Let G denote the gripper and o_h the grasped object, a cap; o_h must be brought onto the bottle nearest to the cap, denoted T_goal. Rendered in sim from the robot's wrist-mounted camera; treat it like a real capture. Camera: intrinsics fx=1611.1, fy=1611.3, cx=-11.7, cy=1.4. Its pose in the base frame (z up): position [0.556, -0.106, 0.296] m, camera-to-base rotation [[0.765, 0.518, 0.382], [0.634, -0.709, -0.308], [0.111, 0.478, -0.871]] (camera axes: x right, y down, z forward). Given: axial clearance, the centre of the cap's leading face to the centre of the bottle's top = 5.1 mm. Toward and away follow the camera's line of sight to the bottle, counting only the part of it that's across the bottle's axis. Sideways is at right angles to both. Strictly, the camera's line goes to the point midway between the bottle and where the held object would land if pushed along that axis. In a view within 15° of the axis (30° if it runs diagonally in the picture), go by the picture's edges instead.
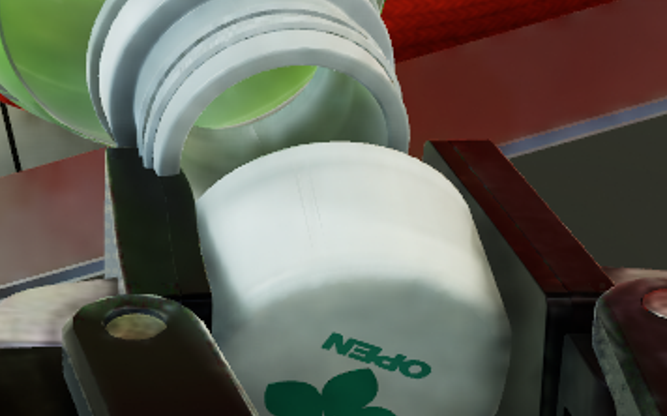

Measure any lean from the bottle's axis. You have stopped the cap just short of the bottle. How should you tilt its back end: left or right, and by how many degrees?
Right, 8.3°
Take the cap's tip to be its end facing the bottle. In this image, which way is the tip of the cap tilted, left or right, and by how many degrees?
Right, 8.3 degrees
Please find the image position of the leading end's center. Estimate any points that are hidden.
[319, 252]
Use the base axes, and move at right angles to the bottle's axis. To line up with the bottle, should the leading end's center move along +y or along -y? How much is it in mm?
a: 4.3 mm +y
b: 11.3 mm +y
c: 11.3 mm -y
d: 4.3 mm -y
a
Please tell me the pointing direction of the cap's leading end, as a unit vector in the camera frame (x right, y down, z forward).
[0.00, -0.58, 0.82]
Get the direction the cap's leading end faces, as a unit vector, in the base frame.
[0.01, 0.15, -0.99]
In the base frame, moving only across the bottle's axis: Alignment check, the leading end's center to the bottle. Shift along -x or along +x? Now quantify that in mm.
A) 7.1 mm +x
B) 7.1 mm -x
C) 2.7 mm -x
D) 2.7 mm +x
B
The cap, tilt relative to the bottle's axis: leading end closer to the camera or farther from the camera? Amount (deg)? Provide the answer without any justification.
closer, 3.1 degrees
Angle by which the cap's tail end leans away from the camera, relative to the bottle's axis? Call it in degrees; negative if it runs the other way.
3.1
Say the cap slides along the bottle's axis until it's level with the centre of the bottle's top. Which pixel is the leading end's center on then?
[304, 221]
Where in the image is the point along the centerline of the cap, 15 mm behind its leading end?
[347, 368]
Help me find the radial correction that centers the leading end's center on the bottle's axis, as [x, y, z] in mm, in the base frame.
[-7.1, 4.3, 0.0]
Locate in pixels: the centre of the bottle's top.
[285, 158]
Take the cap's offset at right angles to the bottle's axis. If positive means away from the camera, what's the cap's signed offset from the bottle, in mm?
+8.2 mm
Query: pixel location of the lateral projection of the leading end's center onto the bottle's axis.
[299, 188]
